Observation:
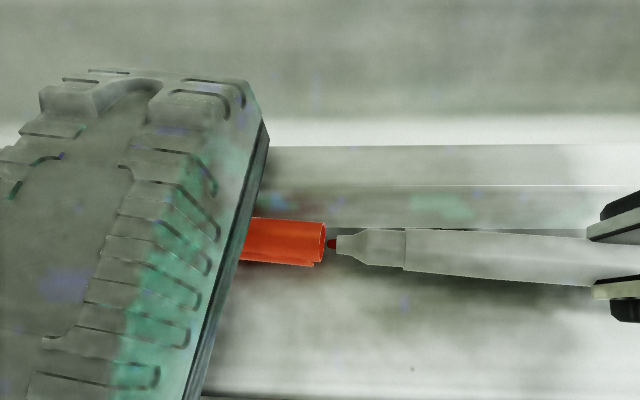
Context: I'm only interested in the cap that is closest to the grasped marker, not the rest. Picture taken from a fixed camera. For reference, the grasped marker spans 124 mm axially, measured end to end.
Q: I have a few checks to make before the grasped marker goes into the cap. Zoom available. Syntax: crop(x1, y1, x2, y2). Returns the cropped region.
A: crop(290, 200, 400, 310)
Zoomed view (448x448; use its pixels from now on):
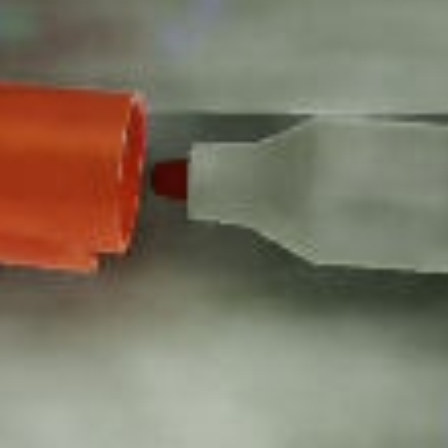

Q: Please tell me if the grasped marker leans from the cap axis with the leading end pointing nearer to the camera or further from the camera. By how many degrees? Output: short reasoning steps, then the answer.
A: If it were straight, the grasped marker would be seen about 83° from end-on
It's seen about 83° from end-on
Its tail end leans 83 - 83 = 0°
Answer: 0°

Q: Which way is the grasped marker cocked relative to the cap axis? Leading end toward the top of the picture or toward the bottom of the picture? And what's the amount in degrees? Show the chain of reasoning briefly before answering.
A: Leading end at [150, 177]
20 mm back along its center line: [357, 192]
If it were straight, that would be at [357, 197]
The difference has a component of 4.7 px toward the top of the picture
At about 10.55 px/mm, that's 4.7 / 10.55 = 0.4 mm
Its tail end leans asin(0.4 / 20) = 1° that way, so its leading end points toward the bottom of the picture
Answer: down, 1°
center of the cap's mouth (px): [130, 171]
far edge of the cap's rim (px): [139, 172]
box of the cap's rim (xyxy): [118, 101, 141, 243]
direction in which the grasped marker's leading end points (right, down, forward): [-0.99, -0.06, 0.15]
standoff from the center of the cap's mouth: 2.2 mm
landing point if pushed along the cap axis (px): [127, 175]
